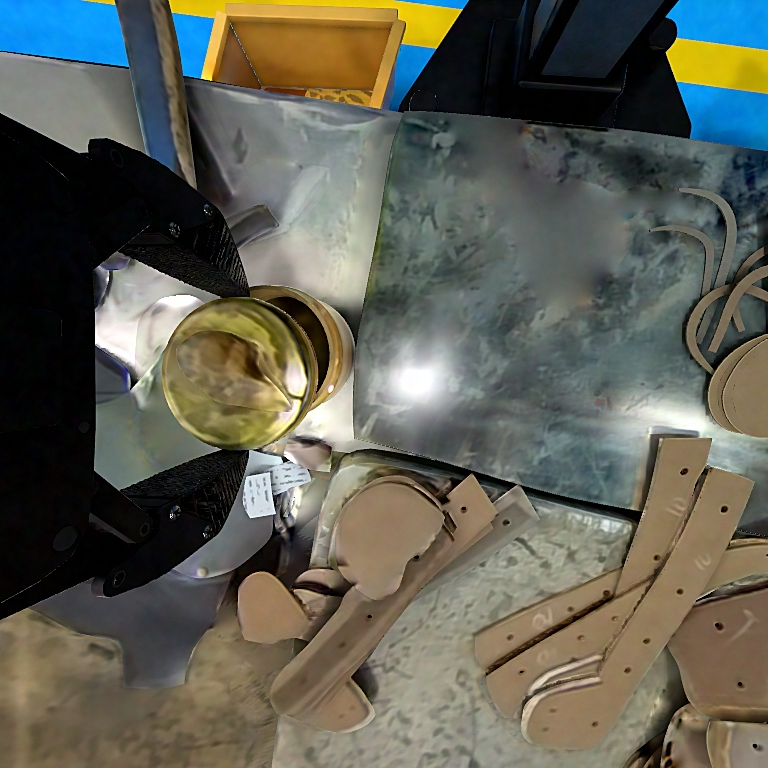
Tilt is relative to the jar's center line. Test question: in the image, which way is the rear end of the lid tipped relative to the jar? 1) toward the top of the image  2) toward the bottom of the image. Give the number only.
1
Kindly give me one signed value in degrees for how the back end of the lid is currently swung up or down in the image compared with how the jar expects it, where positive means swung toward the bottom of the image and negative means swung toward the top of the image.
-6°
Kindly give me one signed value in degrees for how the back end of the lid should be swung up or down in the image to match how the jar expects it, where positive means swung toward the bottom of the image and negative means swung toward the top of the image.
+6°
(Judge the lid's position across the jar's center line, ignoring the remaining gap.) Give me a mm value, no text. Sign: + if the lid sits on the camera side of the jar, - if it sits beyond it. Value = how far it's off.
-10.9
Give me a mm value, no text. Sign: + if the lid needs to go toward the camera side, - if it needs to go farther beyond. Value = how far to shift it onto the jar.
10.9
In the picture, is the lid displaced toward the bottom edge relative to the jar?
Yes
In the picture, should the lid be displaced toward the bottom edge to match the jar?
No
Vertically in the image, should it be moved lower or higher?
Higher
